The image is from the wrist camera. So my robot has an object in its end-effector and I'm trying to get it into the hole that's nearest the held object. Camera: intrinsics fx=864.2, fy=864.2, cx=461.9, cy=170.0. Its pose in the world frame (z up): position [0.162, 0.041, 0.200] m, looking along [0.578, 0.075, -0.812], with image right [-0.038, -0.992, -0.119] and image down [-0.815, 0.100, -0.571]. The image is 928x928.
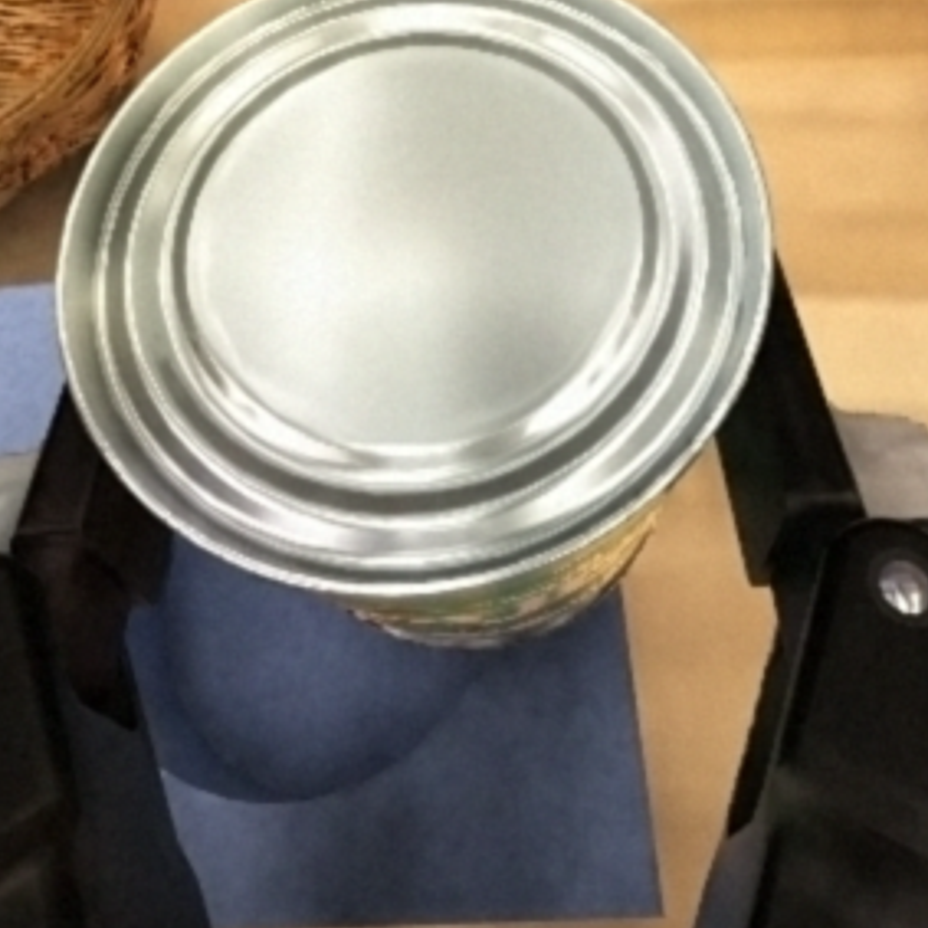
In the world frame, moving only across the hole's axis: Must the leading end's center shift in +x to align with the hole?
no
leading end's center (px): (467, 423)
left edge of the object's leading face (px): (271, 429)
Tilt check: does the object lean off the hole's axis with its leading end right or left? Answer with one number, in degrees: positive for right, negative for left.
-2
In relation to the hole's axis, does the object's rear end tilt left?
no
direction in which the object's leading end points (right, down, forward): [0.08, 0.52, 0.85]
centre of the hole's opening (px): (297, 534)
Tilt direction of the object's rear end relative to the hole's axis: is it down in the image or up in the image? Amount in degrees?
down, 3 degrees
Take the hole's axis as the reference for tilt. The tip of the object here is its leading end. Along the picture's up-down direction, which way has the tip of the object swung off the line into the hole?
Upward
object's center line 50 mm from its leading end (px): (436, 309)
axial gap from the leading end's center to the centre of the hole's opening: 5.6 mm
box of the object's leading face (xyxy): [270, 245, 670, 649]
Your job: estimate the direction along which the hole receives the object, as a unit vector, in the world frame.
[0.00, 0.00, -1.00]
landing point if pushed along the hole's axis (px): (471, 434)
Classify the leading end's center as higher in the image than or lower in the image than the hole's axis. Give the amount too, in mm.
higher, 15.7 mm
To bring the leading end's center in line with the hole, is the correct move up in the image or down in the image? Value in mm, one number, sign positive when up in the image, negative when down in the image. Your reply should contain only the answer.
-15.7
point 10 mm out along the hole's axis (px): (280, 520)
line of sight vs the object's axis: 16 degrees
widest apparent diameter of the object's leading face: 407 px
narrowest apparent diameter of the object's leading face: 396 px
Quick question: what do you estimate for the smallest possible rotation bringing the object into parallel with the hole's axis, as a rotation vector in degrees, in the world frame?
[-2, 4, 0]
